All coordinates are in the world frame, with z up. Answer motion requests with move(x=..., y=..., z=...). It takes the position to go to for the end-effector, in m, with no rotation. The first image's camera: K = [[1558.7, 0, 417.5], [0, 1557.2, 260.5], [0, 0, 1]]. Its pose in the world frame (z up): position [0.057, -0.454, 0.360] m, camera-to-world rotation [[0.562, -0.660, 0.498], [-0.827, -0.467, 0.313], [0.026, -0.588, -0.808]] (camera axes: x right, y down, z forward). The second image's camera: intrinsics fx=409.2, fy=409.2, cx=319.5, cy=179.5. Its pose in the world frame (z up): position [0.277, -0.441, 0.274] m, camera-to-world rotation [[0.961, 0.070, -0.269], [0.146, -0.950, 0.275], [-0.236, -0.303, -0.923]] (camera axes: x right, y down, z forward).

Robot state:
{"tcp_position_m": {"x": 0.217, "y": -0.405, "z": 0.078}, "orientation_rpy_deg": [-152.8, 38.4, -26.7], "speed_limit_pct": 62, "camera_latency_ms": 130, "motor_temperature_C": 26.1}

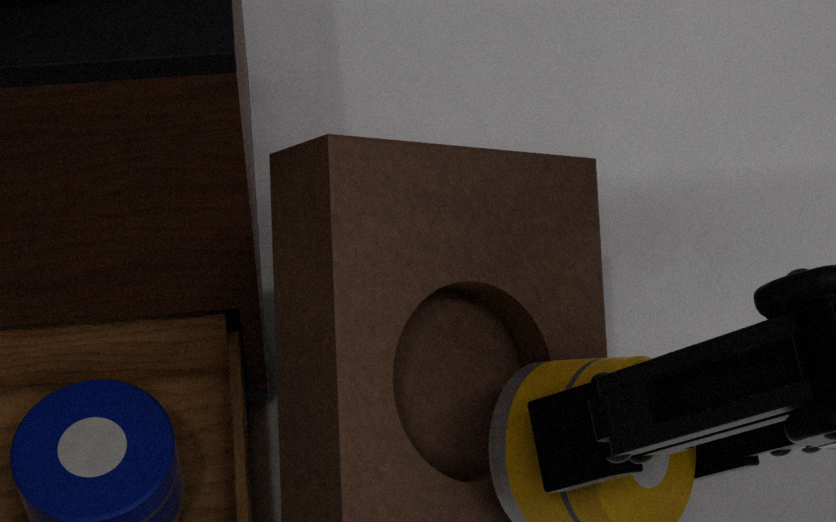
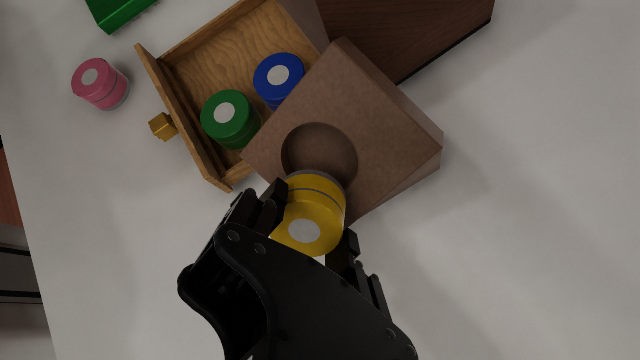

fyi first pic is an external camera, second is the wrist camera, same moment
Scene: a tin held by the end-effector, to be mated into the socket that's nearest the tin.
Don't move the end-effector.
move(x=0.217, y=-0.405, z=0.078)
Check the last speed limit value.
62%
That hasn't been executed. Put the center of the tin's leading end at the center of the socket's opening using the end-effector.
move(x=0.220, y=-0.386, z=0.084)
